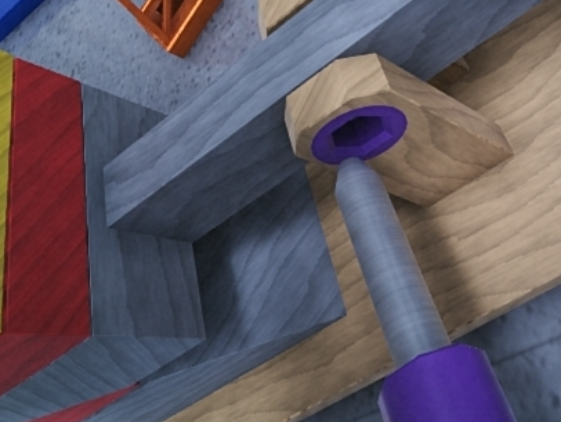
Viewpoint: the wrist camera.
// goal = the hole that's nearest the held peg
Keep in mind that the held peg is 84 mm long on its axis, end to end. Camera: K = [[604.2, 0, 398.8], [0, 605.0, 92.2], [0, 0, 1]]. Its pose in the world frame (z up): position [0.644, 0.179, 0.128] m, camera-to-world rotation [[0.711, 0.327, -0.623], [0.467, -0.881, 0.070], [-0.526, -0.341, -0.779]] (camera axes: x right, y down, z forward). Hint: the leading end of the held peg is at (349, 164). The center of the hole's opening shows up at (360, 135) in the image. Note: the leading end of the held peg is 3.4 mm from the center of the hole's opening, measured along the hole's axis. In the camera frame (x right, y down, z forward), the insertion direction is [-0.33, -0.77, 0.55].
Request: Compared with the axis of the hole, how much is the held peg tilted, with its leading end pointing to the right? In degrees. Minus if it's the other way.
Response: -2.1

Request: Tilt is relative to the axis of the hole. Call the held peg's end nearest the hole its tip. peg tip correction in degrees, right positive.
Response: 2.1

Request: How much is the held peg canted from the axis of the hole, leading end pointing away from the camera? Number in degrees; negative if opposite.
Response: 8.8

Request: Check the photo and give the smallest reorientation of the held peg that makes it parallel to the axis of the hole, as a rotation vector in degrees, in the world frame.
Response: [4, 6, -6]

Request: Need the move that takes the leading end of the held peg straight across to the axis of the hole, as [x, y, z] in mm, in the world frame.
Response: [2.2, 3.2, 0.4]

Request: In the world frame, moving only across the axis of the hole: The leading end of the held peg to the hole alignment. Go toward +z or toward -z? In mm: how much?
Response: 0.4 mm +z

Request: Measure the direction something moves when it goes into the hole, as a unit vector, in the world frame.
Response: [-0.83, 0.56, 0.00]

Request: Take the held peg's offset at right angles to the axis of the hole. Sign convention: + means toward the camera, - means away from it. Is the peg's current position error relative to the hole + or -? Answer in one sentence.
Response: The error is -.
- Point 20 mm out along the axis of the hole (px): (398, 241)
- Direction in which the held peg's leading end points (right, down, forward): [-0.34, -0.66, 0.67]
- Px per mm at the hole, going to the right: 5.9
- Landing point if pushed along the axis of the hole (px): (344, 148)
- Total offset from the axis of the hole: 3.9 mm
